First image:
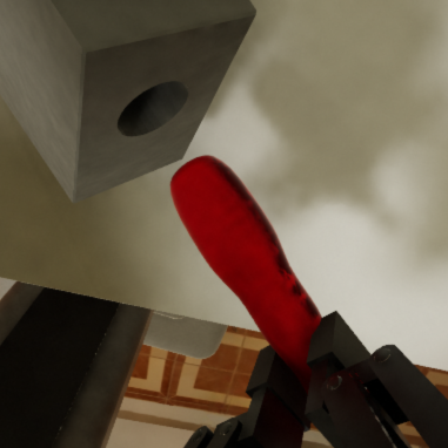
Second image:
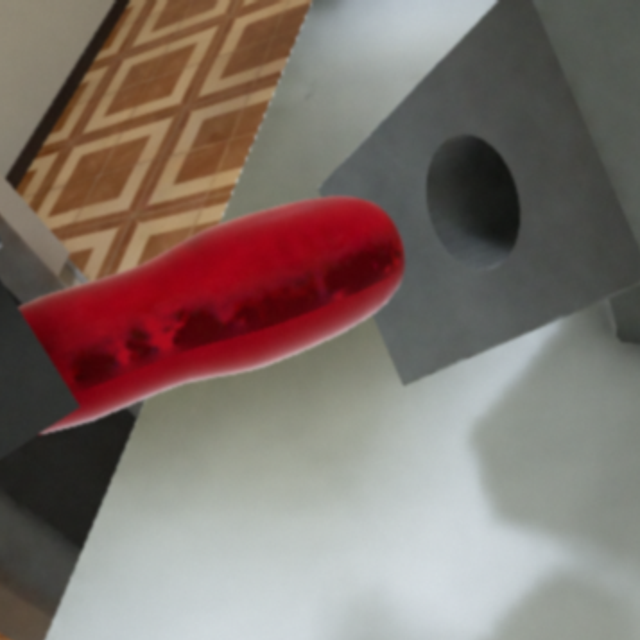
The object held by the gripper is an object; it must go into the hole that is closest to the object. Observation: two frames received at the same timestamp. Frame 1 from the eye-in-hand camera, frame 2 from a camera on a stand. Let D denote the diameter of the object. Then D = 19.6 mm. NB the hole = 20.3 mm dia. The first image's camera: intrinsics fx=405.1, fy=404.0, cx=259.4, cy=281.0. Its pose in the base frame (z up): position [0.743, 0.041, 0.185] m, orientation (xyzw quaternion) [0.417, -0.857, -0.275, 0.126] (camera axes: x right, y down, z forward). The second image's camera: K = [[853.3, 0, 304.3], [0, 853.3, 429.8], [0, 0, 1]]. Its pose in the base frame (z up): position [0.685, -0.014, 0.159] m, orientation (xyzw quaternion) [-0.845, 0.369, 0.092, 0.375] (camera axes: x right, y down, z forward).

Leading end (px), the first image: (188,165)
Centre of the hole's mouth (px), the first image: (153,110)
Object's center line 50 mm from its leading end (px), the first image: (293,325)
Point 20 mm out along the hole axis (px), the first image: (197,177)
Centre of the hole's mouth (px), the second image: (470,204)
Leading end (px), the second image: (385,244)
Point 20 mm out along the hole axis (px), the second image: (364,239)
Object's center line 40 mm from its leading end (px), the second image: (134,334)
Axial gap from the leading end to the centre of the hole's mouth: 15 mm
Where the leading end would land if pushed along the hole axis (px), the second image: (464,217)
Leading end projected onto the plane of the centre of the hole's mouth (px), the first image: (155,115)

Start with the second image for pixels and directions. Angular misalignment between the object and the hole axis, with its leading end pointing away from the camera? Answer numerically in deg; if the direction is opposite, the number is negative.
-1

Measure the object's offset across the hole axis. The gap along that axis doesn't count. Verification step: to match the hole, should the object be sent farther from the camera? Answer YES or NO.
NO

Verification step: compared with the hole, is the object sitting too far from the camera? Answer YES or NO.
YES
